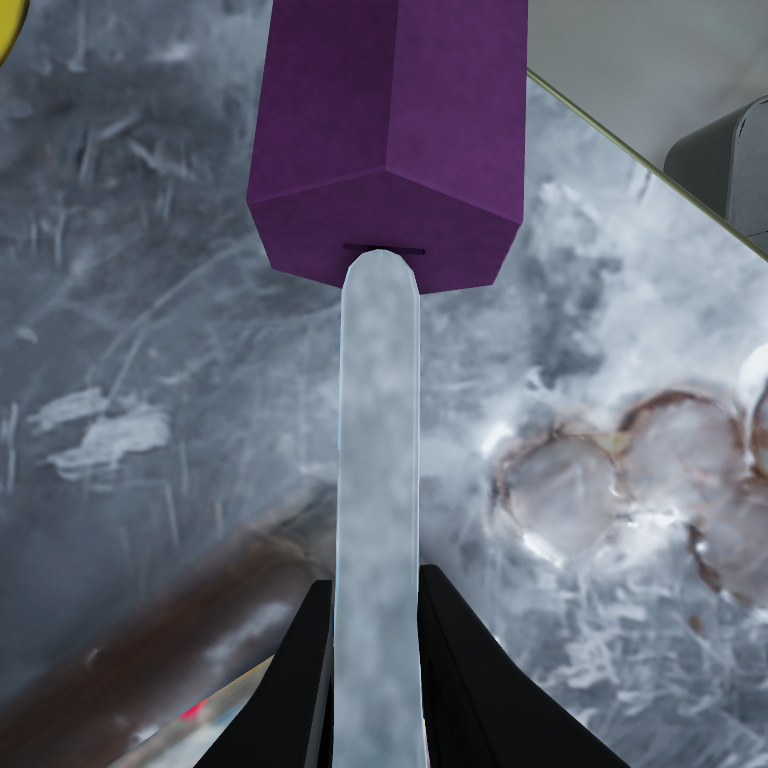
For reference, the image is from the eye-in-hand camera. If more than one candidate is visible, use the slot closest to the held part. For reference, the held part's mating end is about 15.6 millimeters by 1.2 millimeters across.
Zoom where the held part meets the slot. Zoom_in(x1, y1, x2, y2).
zoom_in(200, 170, 530, 500)
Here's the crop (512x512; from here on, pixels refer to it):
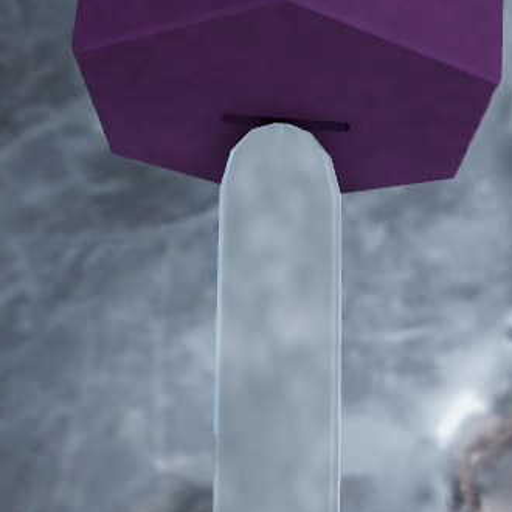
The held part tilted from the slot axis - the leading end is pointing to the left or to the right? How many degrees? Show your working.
Leading end at (281, 125)
30 mm back along its center line: (278, 354)
If it were straight, that would be at (263, 351)
The difference has a component of 15.2 px to the right
At about 8.13 px/mm, that's 15.2 / 8.13 = 1.9 mm
Its tail end leans asin(1.9 / 30) = 4° that way, so its leading end points to the left
So: Left, 4°
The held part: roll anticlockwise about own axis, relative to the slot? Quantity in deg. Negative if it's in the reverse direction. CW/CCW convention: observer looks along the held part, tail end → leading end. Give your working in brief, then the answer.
Across its leading end, its midline runs from (248, 122) to (314, 127)
Matched to the slot, that would run from (247, 124) to (315, 125)
So it's rolled about 8° clockwise
So: -8
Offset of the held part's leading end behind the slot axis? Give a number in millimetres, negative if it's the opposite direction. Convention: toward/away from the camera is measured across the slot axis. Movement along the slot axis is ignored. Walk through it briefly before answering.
Leading end at (281, 125), slot at (284, 122)
Gap along the axis ≈ 0.6 mm
Pushed straight in, it lands at (282, 121)
Its miss has a component of 1.3 px toward the viewer
Scale that way ≈ 3.41 px/mm
Offset = 1.3 / 3.41 = 0.4 mm
So: -0.4
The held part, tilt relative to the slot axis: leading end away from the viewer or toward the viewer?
Toward
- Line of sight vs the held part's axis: 68°
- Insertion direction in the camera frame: [0.07, -0.97, 0.23]
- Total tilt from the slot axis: 5°
